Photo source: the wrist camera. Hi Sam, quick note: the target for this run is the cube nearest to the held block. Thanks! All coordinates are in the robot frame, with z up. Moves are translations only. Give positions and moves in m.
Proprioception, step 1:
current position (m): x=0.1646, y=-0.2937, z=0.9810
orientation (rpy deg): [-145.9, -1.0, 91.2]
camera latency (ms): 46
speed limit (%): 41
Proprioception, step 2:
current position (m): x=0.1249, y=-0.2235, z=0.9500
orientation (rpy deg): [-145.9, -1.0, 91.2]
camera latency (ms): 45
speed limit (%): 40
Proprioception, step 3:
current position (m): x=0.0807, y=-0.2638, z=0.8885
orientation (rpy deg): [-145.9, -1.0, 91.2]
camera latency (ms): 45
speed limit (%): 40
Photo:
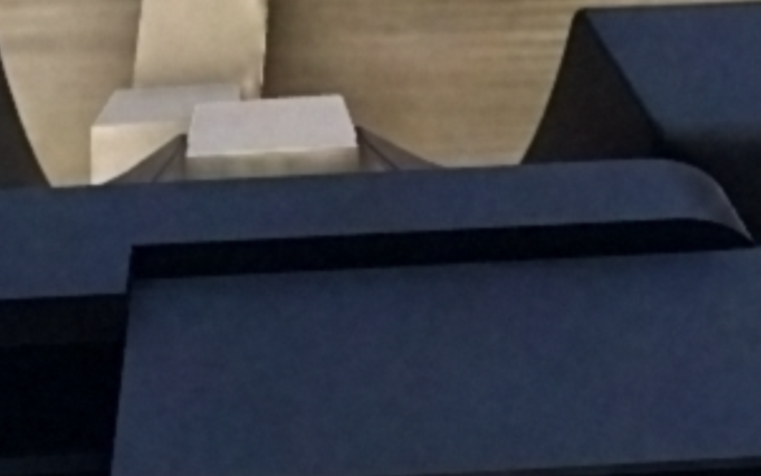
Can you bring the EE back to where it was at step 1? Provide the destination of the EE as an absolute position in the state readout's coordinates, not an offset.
x=0.1646, y=-0.2937, z=0.9810
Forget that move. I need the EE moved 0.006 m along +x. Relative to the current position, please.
x=0.0060, y=0.0000, z=0.0000
